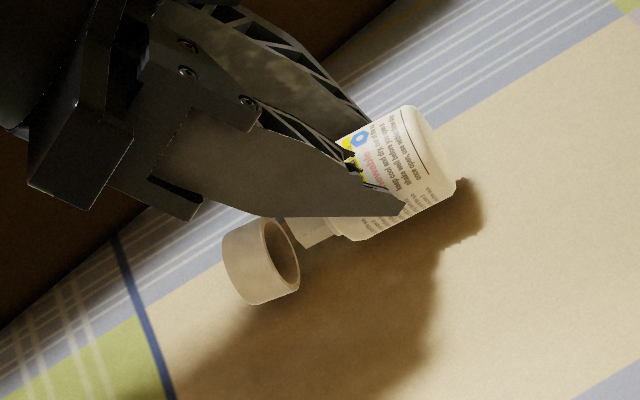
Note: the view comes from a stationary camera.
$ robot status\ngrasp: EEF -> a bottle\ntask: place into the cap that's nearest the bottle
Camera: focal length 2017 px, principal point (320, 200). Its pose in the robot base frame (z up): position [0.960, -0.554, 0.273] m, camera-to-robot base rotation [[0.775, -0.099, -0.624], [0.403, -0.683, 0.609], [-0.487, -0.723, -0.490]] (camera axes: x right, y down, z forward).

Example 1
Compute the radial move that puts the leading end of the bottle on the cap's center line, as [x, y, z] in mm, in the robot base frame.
[2.8, -6.2, -4.1]
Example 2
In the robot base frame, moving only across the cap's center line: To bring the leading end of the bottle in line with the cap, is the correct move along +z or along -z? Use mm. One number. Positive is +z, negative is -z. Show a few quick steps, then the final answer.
Move toward the bottom of the picture ≈ 7.1 mm, along [0.21, -0.48, -0.85]
Move to the far side ≈ -3.6 mm, along [-0.36, 0.77, -0.53]
z: 7.1 × -0.85 + -3.6 × -0.53 = -4.1 mm
Answer: -4.1
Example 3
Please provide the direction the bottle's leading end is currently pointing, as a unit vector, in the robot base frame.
[-0.84, -0.54, 0.00]
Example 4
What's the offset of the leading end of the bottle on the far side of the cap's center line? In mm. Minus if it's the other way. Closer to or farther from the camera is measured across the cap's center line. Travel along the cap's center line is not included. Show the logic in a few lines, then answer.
Leading end at (292, 220), cap at (281, 252)
Gap along the axis ≈ 5.7 mm
Pushed straight in, it lands at (275, 227)
Its miss has a component of 4.2 px to the far side
Scale that way ≈ 1.18 px/mm
Offset = 4.2 / 1.18 = 3.6 mm
Answer: 3.6
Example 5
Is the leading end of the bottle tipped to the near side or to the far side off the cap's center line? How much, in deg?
Near side, 6°
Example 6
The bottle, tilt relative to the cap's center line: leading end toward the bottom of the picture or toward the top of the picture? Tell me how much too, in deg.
Down, 5°
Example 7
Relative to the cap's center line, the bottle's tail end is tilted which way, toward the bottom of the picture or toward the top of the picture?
Up
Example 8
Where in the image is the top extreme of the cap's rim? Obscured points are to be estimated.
(267, 221)
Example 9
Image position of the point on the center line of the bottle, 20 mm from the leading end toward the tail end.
(354, 188)
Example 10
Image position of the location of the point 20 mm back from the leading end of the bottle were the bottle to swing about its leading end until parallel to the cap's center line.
(355, 194)
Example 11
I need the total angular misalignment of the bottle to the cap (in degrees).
8°
